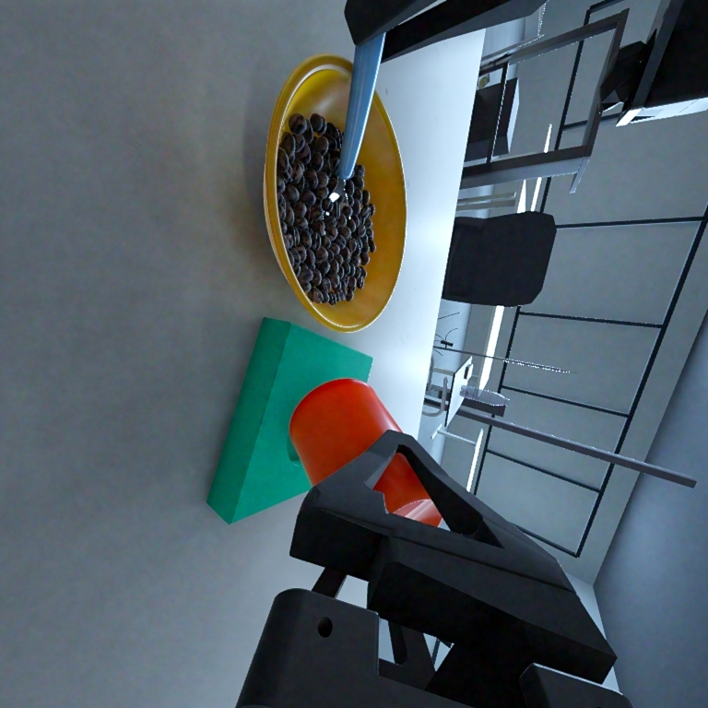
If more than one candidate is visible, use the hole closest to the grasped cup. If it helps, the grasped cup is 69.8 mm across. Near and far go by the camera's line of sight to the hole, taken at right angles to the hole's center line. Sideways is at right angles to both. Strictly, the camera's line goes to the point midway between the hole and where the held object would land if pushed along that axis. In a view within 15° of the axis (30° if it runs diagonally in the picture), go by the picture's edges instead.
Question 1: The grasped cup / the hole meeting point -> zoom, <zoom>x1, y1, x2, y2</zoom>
<zoom>220, 250, 490, 520</zoom>
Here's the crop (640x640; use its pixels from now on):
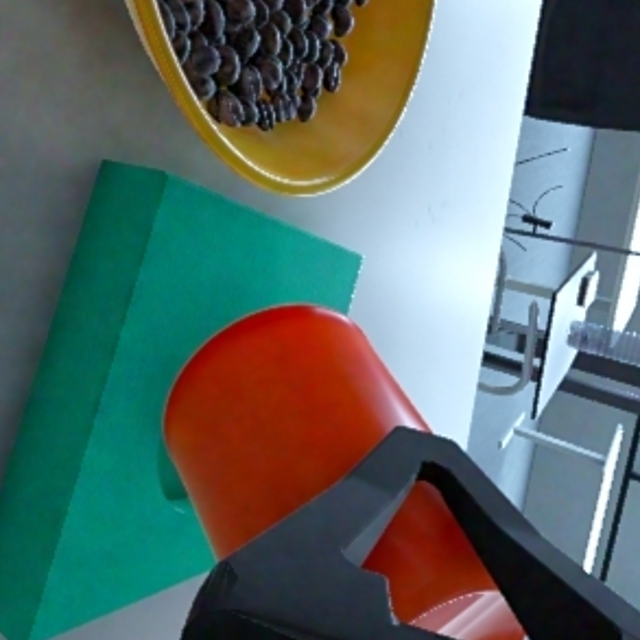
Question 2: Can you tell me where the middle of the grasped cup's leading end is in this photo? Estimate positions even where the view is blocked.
[276, 401]
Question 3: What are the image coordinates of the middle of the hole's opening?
[233, 416]
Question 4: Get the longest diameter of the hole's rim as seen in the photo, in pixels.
207
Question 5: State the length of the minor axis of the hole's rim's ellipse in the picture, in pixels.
111
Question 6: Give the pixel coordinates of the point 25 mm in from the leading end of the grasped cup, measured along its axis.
[307, 456]
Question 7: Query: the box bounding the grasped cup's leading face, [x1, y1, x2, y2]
[162, 303, 373, 490]
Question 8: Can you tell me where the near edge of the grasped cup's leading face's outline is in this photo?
[200, 345]
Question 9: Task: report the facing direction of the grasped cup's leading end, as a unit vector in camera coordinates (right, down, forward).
[-0.40, -0.39, 0.83]
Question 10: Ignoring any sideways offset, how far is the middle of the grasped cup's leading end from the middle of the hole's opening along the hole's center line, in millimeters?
27 mm
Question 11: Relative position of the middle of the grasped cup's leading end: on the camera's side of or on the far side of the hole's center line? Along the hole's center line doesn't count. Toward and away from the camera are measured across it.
camera's side
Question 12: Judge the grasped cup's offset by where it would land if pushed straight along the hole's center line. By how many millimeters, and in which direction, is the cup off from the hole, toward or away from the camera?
21 mm toward the camera
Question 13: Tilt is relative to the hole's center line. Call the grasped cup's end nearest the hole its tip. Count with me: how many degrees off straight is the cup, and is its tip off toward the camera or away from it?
21 degrees, away from the camera.
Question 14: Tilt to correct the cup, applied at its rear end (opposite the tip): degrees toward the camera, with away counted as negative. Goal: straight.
-21°
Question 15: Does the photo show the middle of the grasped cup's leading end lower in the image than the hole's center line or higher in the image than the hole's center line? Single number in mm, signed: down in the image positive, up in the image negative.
-10
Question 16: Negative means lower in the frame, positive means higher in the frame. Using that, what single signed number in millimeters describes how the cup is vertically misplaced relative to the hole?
+10 mm
